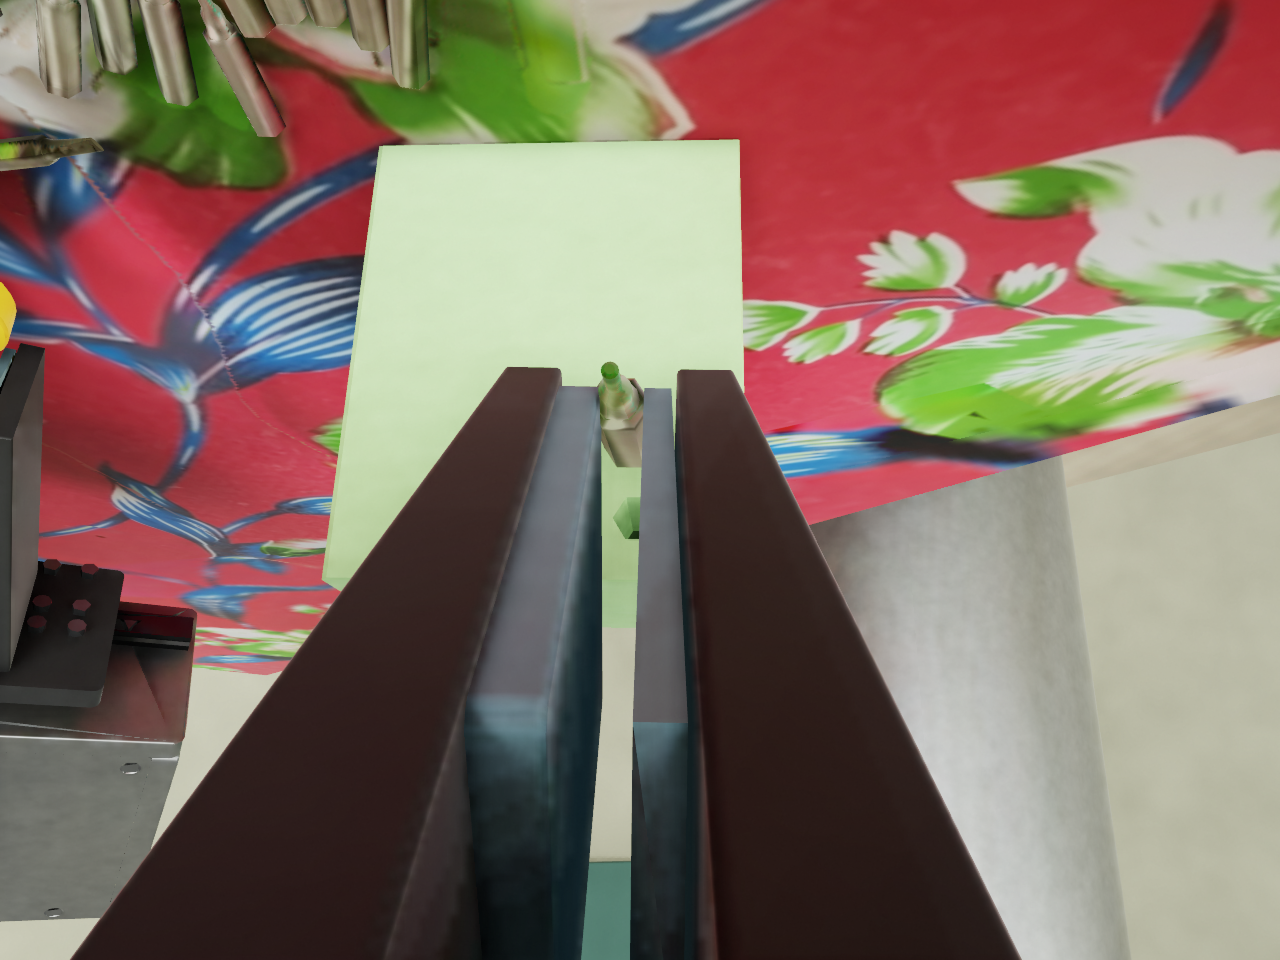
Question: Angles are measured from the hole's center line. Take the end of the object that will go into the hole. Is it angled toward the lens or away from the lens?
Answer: Away from the lens
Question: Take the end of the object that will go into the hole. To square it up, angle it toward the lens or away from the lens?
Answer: Toward the lens
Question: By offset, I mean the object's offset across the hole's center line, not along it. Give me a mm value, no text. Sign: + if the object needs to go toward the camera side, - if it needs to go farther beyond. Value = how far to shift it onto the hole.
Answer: -2.7
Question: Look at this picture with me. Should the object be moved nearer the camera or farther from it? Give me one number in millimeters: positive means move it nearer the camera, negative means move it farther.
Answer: -2.7 mm
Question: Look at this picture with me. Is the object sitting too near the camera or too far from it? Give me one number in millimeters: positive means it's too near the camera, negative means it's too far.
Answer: +2.7 mm
